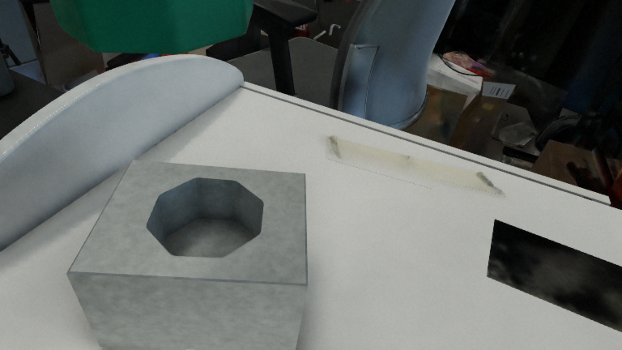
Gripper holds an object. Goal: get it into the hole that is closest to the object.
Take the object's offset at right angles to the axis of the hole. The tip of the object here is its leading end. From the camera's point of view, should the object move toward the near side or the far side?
Toward the far side.

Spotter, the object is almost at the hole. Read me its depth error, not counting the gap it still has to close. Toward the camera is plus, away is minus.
+11 mm

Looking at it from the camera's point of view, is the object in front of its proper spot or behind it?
front

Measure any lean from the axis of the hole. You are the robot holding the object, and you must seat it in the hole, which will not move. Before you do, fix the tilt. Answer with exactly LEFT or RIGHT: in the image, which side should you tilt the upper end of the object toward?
RIGHT

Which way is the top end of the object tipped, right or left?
It's tipped left.

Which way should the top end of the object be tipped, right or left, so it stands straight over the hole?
It should be tipped right.

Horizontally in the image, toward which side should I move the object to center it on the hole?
The right.

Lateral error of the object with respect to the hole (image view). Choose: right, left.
Left

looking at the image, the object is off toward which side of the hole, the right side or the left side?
the left side
